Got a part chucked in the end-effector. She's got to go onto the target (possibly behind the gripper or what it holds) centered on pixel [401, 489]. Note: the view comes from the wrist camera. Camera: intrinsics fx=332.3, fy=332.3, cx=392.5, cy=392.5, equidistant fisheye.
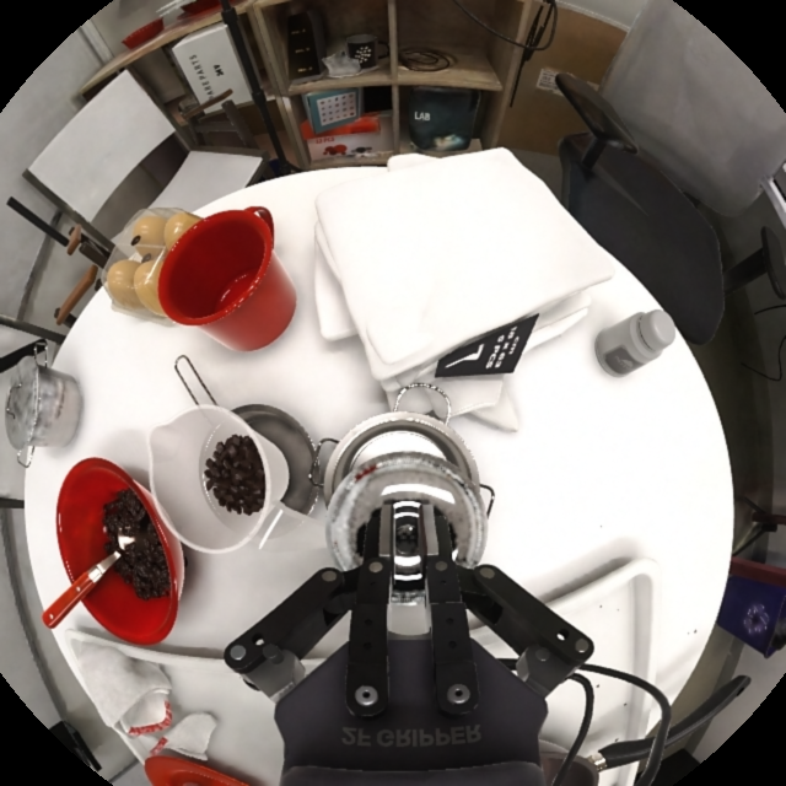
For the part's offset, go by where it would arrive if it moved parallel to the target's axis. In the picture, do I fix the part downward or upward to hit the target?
Fix it upward in the picture.
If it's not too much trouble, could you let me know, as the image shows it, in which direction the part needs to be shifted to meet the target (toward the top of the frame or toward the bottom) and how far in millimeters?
Toward the top of the frame, 23.1 mm
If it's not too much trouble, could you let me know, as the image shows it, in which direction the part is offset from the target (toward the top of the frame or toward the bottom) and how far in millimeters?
Toward the bottom of the frame, 23.1 mm
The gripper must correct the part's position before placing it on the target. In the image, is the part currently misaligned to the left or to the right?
To the right
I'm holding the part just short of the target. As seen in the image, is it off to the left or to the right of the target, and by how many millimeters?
To the right, 2.8 mm
